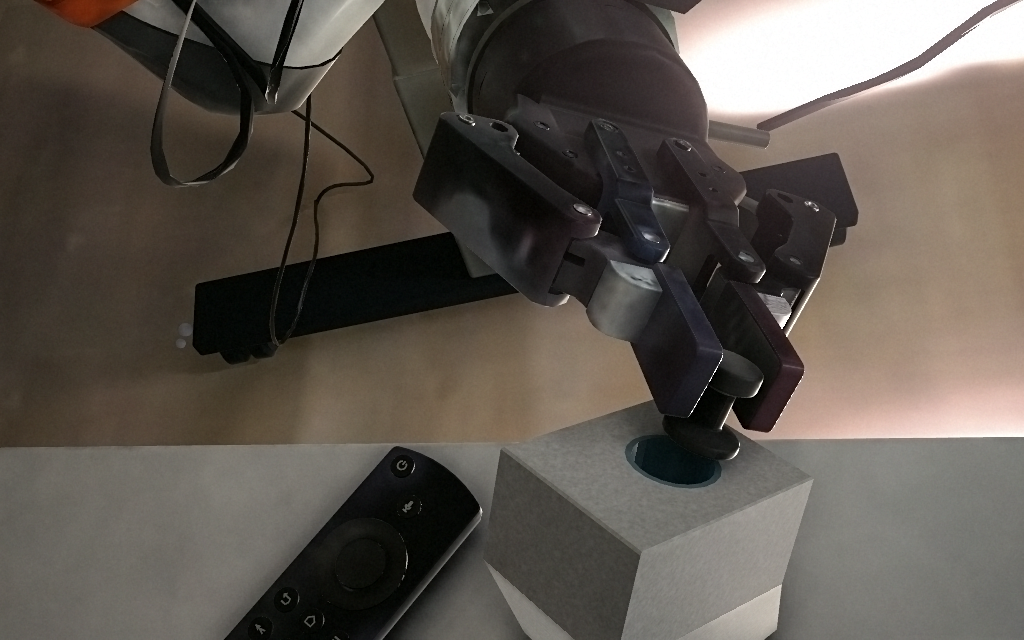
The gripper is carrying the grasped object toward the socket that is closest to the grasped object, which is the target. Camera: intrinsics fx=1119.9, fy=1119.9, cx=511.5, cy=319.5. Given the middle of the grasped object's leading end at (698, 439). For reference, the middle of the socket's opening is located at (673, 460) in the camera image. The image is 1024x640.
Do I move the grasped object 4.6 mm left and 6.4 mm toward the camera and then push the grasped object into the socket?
Not yet. Swing the grasped object's tail end 10° left and 6° toward the camera, pivoting on its leading end. Then make that move, and push it straight in.

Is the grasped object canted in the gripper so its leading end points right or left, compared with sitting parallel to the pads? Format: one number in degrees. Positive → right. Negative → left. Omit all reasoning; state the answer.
-3

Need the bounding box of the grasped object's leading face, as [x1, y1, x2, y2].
[660, 417, 735, 462]

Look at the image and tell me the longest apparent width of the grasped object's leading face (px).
81 px

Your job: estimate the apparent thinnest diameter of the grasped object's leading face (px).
31 px

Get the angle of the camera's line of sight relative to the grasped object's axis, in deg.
67°

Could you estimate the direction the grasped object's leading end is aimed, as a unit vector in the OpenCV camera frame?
[-0.33, 0.87, 0.36]

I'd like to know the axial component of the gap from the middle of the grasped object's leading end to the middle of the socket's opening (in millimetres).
4.0 mm

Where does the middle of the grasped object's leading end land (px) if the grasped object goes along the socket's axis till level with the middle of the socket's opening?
(694, 452)
